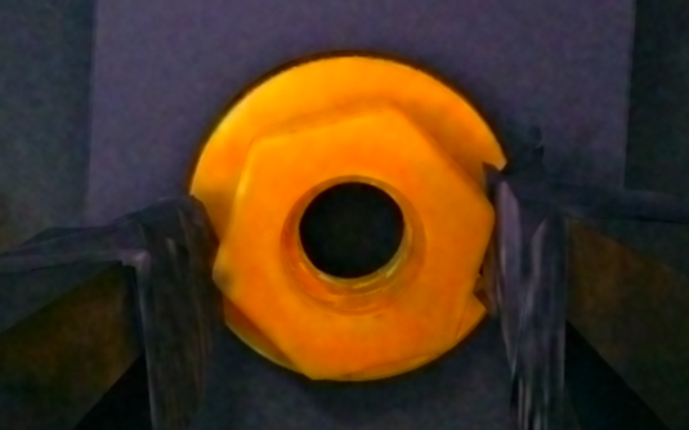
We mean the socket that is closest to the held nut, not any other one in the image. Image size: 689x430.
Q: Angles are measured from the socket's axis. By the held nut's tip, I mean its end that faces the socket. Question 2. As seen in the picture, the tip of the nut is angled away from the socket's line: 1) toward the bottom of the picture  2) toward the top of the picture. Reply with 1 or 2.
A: 2
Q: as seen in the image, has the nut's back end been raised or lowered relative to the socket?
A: it's been lowered.
